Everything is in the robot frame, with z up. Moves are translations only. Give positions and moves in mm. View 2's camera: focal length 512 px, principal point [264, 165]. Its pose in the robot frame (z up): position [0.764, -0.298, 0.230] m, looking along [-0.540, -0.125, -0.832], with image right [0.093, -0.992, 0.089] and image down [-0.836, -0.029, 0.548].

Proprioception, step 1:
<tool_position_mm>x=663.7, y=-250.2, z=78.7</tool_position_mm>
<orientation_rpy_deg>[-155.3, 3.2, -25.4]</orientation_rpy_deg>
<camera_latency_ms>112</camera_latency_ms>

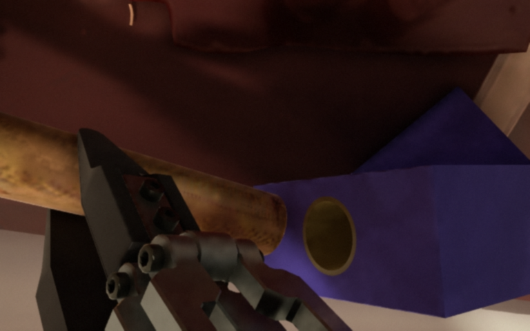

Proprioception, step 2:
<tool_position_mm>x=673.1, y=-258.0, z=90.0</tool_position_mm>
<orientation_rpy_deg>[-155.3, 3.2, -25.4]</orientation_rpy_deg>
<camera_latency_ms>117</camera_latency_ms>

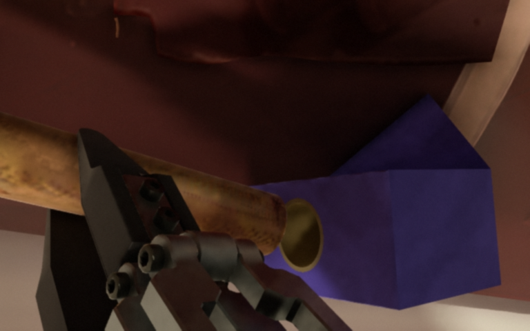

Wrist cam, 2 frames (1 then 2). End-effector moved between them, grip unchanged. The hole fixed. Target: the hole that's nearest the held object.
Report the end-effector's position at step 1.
x=663.7, y=-250.2, z=78.7
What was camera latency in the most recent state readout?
117 ms
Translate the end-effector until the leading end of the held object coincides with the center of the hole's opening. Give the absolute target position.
x=667.1, y=-270.1, z=88.5
